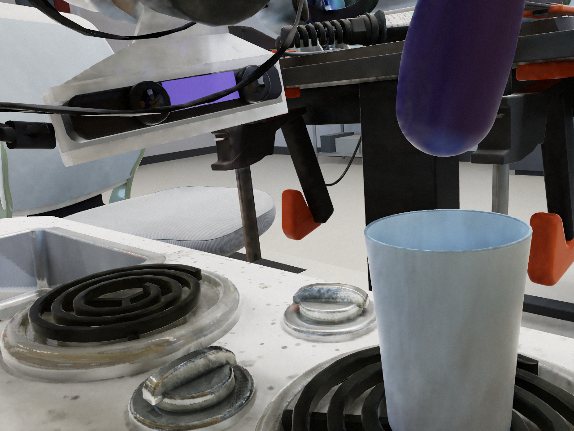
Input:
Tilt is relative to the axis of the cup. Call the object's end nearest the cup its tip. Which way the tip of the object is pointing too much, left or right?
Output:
It points too much to the left.

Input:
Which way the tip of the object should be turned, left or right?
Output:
It should be turned to the right.

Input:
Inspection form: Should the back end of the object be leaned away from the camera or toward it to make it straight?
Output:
The back end should be leaned 13° away from the camera.

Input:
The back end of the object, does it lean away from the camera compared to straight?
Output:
No

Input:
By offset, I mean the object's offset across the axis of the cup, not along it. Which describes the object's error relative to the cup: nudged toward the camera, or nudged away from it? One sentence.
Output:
It's nudged away from the camera.

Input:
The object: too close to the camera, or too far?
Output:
Too far

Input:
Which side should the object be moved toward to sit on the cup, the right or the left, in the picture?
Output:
right

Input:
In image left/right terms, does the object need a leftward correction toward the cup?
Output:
No

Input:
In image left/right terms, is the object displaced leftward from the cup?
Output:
Yes
